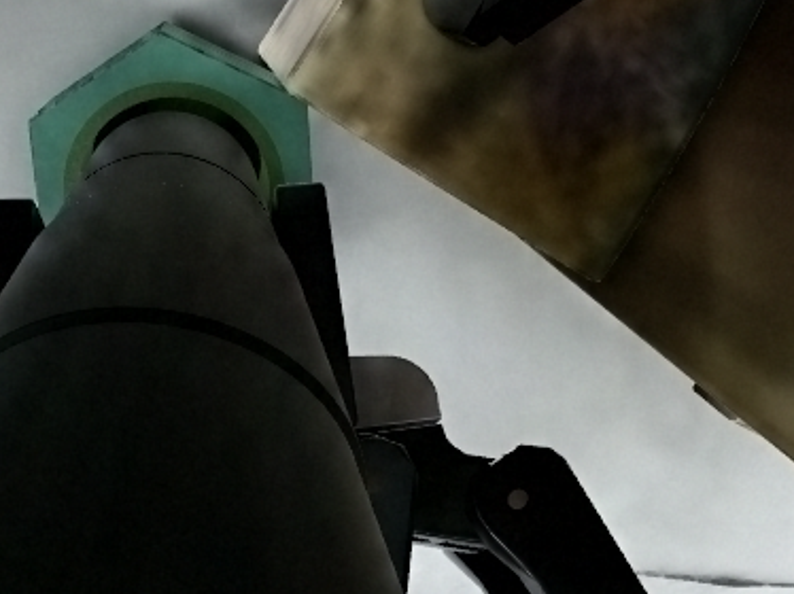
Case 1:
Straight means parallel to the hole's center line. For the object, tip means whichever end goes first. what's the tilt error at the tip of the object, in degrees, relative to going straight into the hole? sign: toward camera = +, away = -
-1.5°
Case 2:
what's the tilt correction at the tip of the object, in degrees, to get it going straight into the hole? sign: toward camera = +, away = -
+1.5°
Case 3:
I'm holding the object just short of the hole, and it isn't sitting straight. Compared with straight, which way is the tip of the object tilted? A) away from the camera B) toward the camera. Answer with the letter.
A
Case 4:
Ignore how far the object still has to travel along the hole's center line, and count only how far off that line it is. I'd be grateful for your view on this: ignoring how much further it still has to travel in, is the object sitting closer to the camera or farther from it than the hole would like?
farther
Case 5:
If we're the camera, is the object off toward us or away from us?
away from us
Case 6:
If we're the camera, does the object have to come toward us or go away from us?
toward us
